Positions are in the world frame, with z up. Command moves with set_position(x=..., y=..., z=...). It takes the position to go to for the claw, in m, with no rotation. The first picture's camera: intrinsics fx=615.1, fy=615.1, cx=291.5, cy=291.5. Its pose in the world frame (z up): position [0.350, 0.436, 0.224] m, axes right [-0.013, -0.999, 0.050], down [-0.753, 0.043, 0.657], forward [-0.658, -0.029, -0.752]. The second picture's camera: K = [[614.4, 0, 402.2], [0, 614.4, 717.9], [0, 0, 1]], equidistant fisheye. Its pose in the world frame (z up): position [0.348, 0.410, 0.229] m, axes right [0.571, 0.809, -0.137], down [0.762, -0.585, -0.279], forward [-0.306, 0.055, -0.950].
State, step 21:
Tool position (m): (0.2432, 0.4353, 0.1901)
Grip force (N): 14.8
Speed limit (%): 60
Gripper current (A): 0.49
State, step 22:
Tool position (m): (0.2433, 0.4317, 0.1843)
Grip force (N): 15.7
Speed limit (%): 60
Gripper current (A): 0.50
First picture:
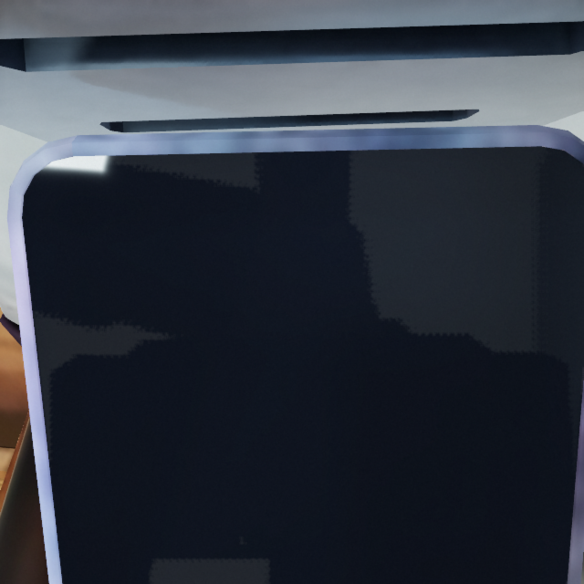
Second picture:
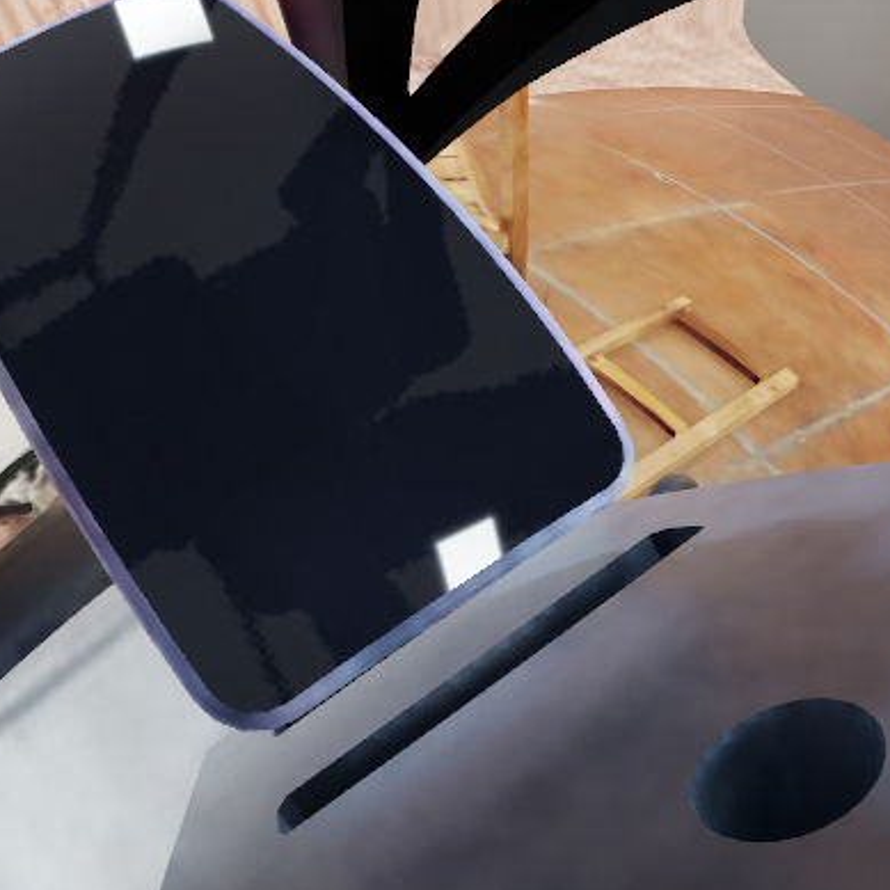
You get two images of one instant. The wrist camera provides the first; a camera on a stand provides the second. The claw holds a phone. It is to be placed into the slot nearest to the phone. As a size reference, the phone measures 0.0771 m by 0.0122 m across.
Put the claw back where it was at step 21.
set_position(x=0.2432, y=0.4353, z=0.1901)
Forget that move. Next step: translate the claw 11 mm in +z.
set_position(x=0.2433, y=0.4317, z=0.1953)
